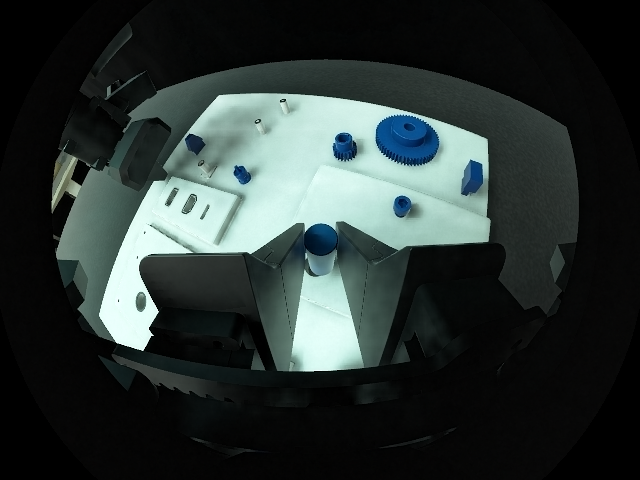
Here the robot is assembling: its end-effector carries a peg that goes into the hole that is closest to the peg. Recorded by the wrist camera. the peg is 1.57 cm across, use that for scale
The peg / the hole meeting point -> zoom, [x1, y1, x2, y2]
[270, 200, 370, 300]
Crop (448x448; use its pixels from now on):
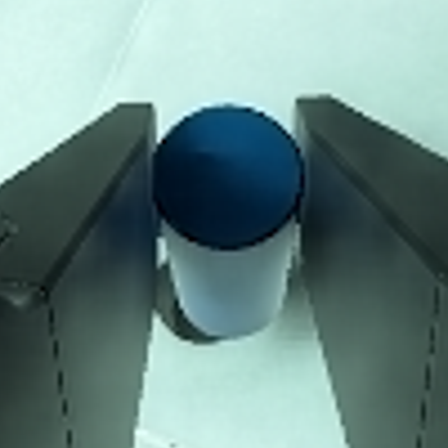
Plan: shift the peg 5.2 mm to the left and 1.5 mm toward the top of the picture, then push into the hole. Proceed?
Not yet. Tilt the peg's top 9 degrees to the left, pivoting on its leading end. Then make that move, and slide it straight in.
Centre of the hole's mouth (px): (206, 290)
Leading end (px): (231, 287)
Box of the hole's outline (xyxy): [153, 238, 259, 343]
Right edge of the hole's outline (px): (260, 288)
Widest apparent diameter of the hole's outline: 108 px
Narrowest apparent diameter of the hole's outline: 102 px
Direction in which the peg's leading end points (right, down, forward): [0.01, 0.33, 0.94]
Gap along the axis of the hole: 7.9 mm
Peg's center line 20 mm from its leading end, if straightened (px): (206, 252)
